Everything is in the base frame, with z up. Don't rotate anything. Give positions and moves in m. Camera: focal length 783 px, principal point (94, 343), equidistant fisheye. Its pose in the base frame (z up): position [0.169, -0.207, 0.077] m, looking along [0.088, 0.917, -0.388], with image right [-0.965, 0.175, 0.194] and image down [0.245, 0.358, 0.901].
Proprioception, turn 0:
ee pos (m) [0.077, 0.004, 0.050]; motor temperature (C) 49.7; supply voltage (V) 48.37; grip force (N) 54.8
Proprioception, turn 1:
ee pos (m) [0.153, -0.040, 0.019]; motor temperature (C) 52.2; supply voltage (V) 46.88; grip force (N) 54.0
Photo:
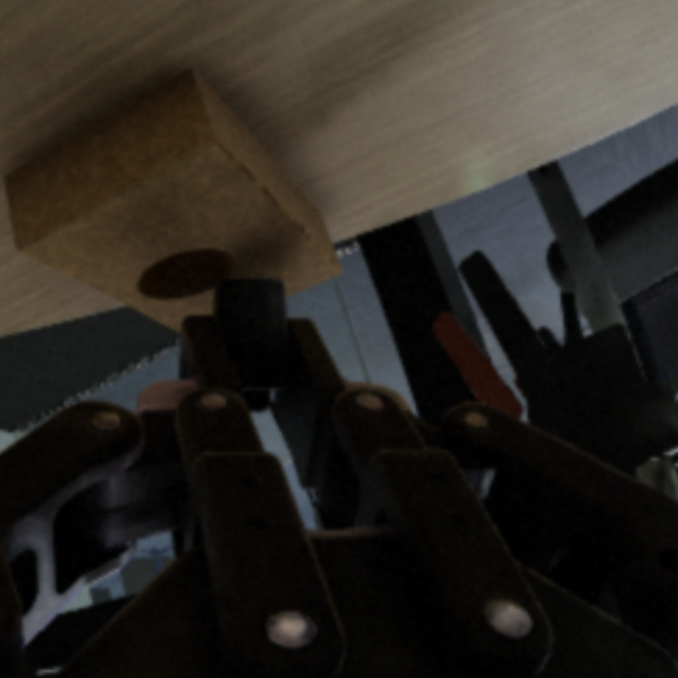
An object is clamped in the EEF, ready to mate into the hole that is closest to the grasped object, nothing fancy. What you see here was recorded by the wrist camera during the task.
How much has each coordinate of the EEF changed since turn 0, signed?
[0.076, -0.044, -0.031]
